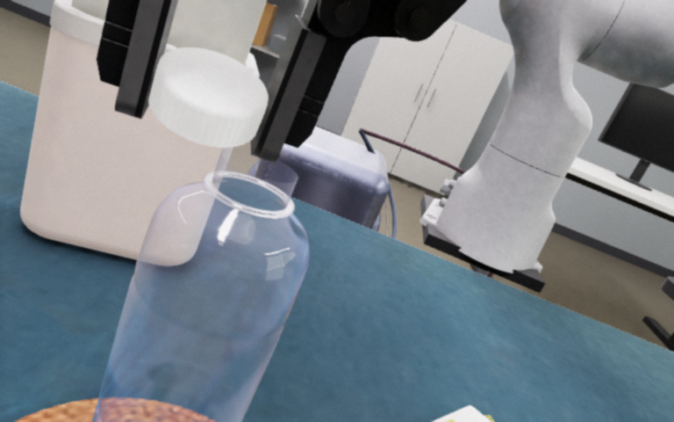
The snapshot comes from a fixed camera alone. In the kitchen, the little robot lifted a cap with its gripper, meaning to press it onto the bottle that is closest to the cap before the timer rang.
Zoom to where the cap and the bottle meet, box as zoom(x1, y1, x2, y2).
zoom(0, 0, 380, 380)
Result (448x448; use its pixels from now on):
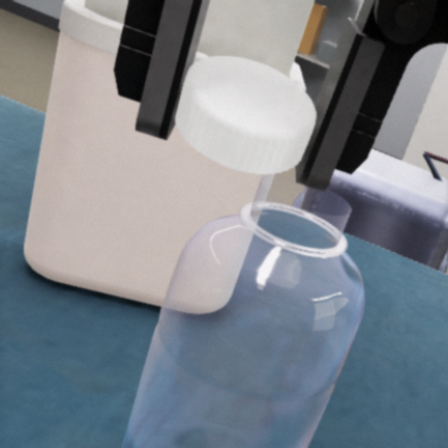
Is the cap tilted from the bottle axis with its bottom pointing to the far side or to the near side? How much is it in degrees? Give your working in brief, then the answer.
If it were straight, the cap would be seen about 76° from end-on
It's seen about 56° from end-on
Its tail end leans 76 - 56 = 20° to the near side, so its bottom points to the far side
Answer: far side, 20°
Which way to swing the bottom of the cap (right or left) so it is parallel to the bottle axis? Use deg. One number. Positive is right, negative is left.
2
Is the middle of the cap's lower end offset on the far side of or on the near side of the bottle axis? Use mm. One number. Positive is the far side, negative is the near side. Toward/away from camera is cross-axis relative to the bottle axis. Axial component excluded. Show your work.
Bottom at [242, 130], bottle at [295, 226]
Gap along the axis ≈ 22.5 mm
Pushed straight on, it lands at [216, 213]
Its miss has a component of 13.3 px to the near side
Scale that way ≈ 1.35 px/mm
Offset = 13.3 / 1.35 = 9.9 mm
Answer: -9.9
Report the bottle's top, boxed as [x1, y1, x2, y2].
[240, 200, 348, 253]
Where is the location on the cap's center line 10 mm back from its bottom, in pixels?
[253, 96]
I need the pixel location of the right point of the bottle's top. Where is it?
[348, 243]
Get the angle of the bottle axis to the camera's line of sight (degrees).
70°
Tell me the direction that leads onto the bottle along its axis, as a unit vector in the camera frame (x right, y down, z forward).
[-0.37, 0.87, 0.32]
